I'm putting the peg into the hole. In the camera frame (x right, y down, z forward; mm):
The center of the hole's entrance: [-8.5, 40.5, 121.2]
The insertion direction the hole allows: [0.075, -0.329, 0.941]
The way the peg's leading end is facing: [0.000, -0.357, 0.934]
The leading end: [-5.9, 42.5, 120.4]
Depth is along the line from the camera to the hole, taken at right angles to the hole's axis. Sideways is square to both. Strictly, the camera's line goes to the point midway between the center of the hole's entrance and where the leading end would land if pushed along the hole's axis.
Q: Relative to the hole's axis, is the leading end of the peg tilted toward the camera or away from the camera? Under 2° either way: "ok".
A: ok
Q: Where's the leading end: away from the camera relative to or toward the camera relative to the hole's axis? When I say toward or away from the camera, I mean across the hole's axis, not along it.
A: Away
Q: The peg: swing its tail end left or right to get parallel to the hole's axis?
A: Left
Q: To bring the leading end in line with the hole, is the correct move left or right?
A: Left
